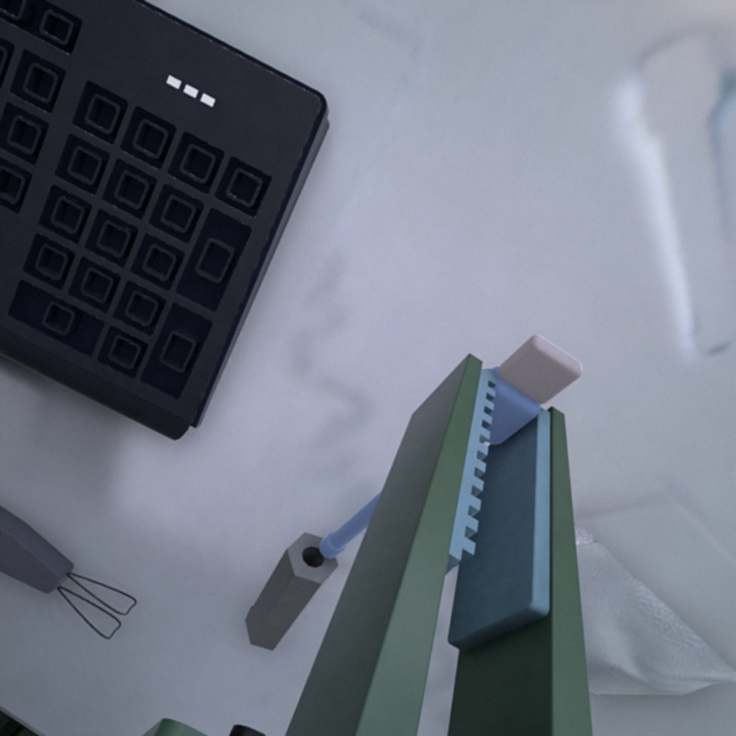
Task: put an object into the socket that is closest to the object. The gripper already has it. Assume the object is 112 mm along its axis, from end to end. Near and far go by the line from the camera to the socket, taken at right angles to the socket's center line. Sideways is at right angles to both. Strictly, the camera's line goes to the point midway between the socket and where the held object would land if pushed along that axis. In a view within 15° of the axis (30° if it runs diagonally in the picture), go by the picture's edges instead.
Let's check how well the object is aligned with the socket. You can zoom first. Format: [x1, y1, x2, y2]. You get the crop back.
[270, 490, 370, 590]
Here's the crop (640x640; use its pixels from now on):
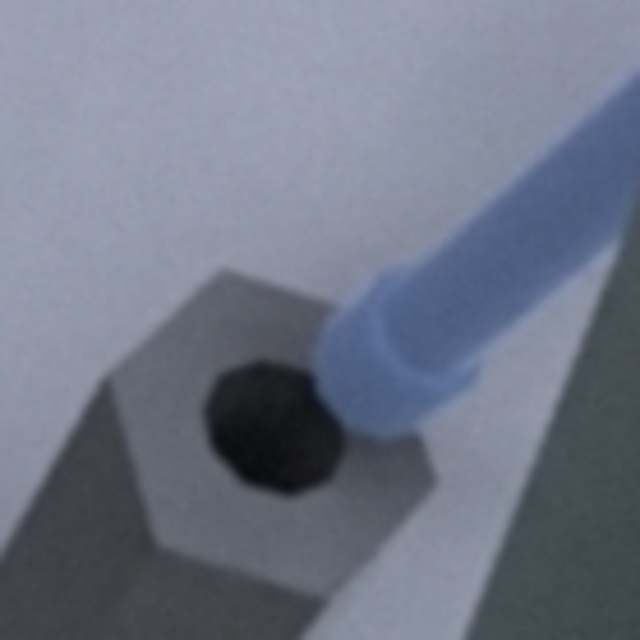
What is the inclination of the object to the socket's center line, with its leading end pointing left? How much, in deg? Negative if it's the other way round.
7
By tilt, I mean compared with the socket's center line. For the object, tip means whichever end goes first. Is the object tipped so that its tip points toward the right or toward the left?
Its tip points toward the left.
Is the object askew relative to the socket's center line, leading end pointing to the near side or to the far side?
Far side
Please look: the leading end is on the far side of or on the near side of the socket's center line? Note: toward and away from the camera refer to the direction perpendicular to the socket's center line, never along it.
Far side
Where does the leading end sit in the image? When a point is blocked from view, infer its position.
(370, 377)
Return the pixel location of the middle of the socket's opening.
(274, 428)
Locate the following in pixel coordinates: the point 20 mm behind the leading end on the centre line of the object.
(525, 245)
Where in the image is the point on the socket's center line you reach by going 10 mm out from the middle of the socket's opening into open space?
(334, 336)
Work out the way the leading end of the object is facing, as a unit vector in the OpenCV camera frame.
[-0.44, 0.57, 0.69]
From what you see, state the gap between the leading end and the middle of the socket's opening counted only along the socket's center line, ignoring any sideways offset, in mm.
3.9
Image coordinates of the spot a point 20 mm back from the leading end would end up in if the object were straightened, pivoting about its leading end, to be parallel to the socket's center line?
(502, 184)
